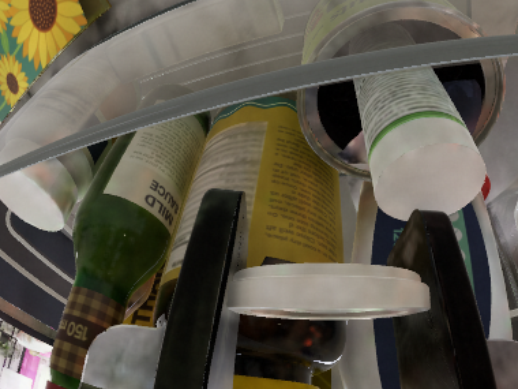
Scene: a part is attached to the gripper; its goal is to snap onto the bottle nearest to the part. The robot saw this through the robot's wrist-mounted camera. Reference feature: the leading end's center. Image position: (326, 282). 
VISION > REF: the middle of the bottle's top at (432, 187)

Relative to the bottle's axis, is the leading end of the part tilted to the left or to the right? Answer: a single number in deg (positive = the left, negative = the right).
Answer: -5.3
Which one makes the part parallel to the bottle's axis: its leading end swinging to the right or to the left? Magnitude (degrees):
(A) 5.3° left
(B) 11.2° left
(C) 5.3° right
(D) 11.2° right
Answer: A
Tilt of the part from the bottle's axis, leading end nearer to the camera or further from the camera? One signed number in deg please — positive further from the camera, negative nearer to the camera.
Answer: -15.4
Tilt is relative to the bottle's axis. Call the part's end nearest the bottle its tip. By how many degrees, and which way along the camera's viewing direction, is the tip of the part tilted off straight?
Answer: 15.4° toward the camera
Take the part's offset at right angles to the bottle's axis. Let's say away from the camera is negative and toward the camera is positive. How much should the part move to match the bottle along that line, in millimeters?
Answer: -13.2 mm
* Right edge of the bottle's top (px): (486, 176)
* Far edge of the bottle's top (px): (432, 221)
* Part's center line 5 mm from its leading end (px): (326, 311)
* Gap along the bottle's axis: 27.1 mm
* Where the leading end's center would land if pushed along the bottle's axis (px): (324, 169)
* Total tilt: 16.3°
